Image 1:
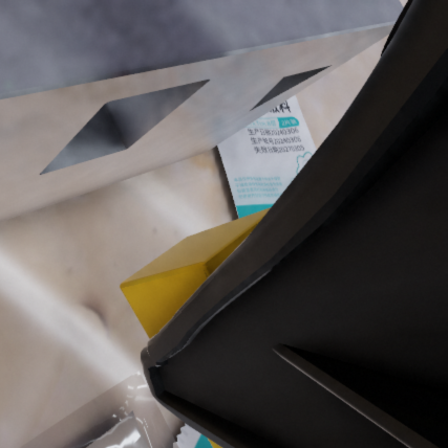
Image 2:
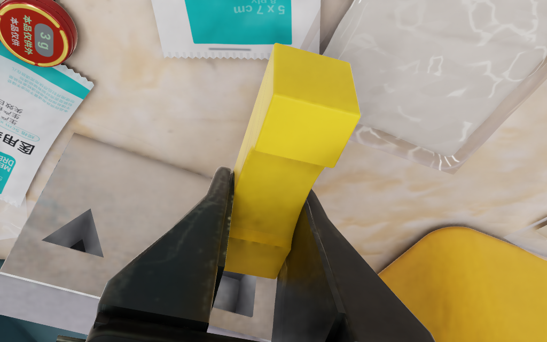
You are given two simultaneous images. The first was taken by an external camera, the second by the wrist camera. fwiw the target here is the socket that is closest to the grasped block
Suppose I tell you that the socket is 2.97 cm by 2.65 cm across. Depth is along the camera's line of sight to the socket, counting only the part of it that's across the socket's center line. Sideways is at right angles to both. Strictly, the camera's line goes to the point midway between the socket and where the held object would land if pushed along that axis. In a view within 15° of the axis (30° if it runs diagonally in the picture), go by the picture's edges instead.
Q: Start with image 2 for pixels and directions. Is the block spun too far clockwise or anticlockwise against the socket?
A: anticlockwise
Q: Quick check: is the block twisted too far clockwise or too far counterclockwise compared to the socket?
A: counterclockwise
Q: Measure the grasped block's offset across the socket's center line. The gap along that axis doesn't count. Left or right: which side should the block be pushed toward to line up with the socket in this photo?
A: right
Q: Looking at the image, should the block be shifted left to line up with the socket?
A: No
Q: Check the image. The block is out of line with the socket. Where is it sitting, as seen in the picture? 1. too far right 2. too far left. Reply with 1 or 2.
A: 2
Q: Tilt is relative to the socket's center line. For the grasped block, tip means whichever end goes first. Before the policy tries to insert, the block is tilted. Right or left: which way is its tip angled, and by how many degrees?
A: Right, 8.5 degrees
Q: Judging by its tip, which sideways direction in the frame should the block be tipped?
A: Left
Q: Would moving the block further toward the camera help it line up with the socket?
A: No
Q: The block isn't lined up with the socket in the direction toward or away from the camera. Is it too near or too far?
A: Too near
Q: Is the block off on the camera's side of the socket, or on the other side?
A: the camera's side
